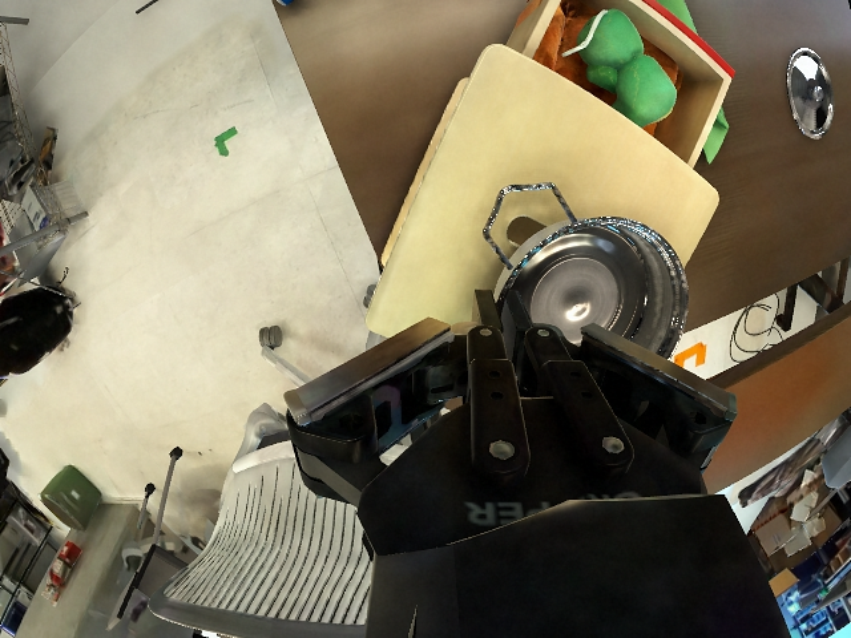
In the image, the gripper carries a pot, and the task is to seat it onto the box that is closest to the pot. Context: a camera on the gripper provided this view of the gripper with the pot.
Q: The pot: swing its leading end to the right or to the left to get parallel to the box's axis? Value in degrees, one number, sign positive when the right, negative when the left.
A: 1

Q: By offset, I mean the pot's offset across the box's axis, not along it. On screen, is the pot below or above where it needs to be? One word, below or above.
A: below

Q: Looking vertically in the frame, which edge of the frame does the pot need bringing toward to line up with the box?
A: The top edge

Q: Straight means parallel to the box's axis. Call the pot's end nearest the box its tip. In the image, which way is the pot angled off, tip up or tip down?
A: Tip down

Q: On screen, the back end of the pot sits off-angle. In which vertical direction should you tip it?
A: Down
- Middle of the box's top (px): (560, 254)
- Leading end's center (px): (575, 303)
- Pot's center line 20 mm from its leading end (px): (590, 319)
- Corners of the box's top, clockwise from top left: (490, 37), (723, 196), (589, 409), (360, 328)
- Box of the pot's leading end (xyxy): [494, 220, 646, 374]
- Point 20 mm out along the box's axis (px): (575, 268)
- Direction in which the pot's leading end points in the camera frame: [-0.02, -0.42, 0.91]
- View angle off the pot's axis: 32°
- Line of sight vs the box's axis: 27°
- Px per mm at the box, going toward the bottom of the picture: 2.0
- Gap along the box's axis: 2.7 mm
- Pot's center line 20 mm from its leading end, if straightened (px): (589, 321)
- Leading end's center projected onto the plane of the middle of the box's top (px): (573, 301)
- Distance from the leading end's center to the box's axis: 27.0 mm
